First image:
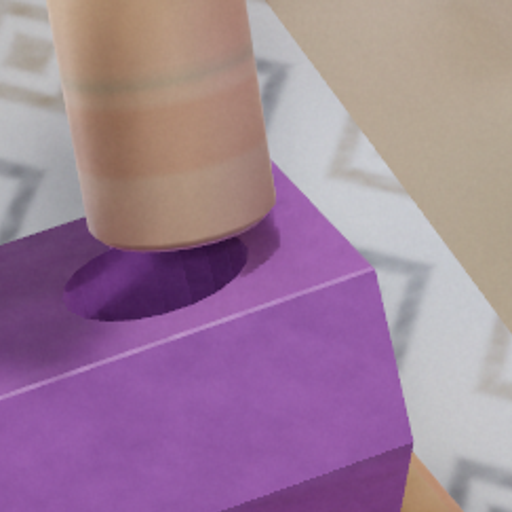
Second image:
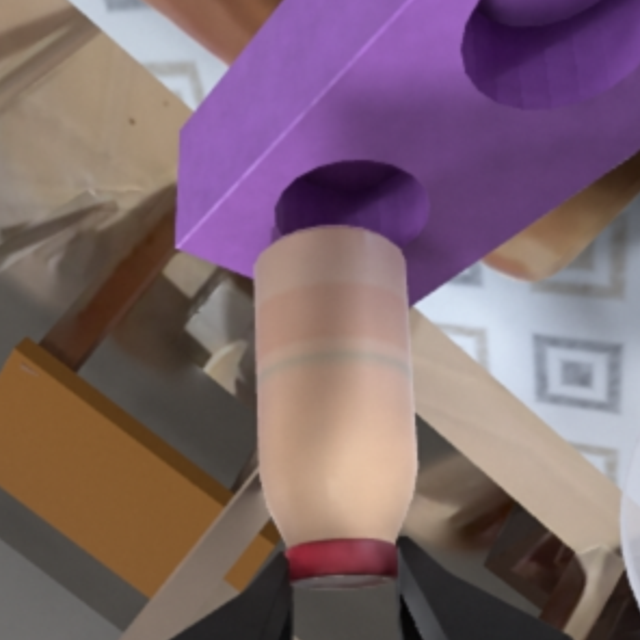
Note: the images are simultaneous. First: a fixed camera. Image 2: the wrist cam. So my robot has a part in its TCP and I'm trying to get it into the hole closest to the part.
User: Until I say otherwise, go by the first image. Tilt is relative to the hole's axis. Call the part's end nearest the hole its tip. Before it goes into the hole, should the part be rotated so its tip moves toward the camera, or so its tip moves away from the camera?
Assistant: It should be rotated so its tip moves away from the camera.
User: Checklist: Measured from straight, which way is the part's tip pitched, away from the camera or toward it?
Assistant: The tip is pitched 7° toward the camera.
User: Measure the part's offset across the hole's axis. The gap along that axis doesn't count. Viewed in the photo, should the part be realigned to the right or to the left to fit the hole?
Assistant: Left
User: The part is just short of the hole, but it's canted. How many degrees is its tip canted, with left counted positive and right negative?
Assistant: +5°
